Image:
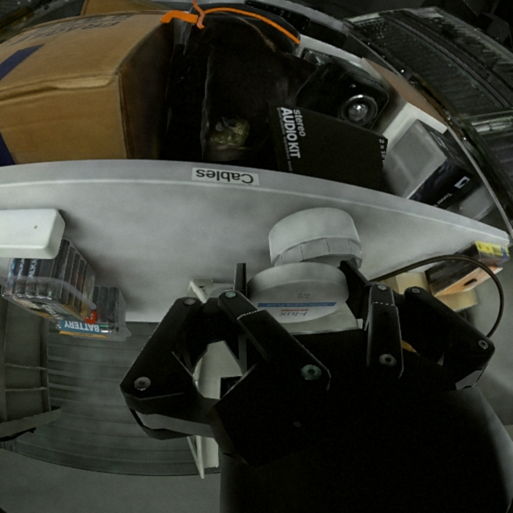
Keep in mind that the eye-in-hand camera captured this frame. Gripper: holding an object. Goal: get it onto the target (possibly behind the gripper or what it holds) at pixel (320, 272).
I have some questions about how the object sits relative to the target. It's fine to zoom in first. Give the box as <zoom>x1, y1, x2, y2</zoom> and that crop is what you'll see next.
<zoom>170, 150, 420, 400</zoom>
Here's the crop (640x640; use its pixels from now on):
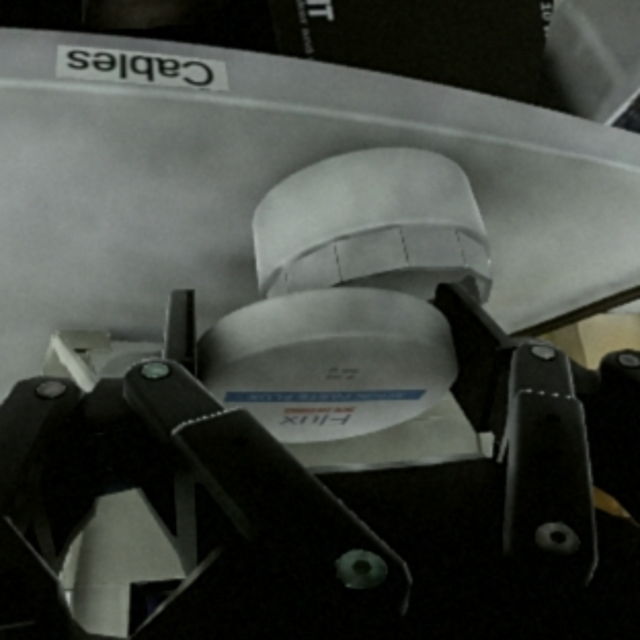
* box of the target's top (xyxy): [274, 266, 492, 351]

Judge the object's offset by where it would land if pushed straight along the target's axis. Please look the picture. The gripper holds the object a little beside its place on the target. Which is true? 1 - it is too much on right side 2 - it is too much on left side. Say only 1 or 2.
2

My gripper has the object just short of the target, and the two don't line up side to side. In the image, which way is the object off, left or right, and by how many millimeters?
Left, 17 mm
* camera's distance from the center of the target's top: 16.5 cm
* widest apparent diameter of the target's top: 223 px
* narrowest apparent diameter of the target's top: 73 px
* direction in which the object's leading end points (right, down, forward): [-0.04, -0.83, 0.55]

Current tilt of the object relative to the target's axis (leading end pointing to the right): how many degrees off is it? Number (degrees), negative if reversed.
+1
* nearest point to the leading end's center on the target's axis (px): (391, 344)
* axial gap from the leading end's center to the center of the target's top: 8 mm
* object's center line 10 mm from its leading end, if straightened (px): (327, 392)
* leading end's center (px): (321, 353)
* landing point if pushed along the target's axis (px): (316, 323)
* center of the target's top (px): (385, 314)

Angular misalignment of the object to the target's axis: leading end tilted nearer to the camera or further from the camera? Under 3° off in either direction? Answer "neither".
further

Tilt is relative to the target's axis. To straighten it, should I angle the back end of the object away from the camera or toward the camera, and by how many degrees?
Away from the camera, 9 degrees
